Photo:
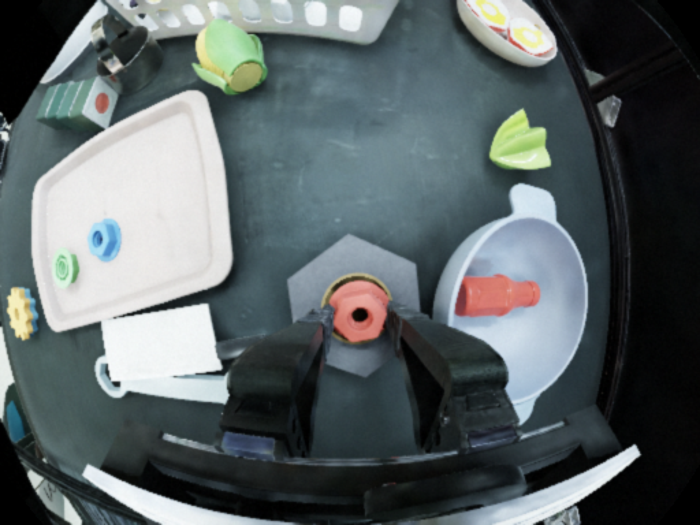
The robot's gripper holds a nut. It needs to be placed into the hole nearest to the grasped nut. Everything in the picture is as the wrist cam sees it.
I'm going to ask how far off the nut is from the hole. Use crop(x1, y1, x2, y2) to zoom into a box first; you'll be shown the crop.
crop(310, 230, 450, 370)
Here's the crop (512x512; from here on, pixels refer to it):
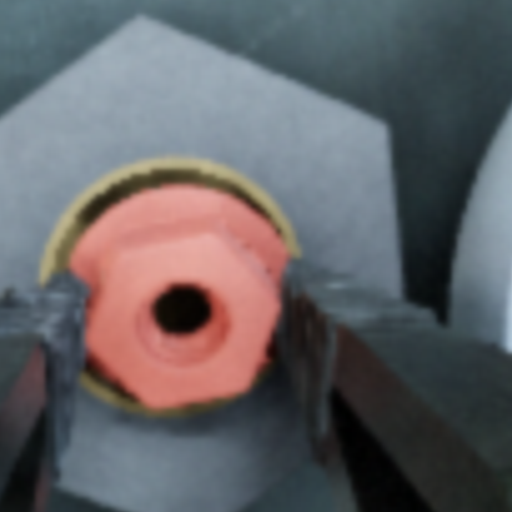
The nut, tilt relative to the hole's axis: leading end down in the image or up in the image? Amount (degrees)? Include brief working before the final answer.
Leading end at (180, 295)
10 mm back along its center line: (182, 318)
If it were straight, that would be at (190, 308)
The difference has a component of 10.6 px down in the image
At about 6.9 px/mm, that's 10.6 / 6.9 = 1.5 mm
Its tail end leans asin(1.5 / 10) = 9° that way, so its leading end points up in the image
Final answer: 9° up
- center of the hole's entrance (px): (173, 290)
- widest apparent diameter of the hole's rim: 244 px
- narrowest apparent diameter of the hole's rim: 235 px
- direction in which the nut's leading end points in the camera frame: [0.01, -0.16, 0.99]
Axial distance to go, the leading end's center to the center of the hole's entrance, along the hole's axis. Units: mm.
Can't tell exactly when looking along the axis: probably 0 to 15 mm. A look from the side would help.
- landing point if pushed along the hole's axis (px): (175, 288)
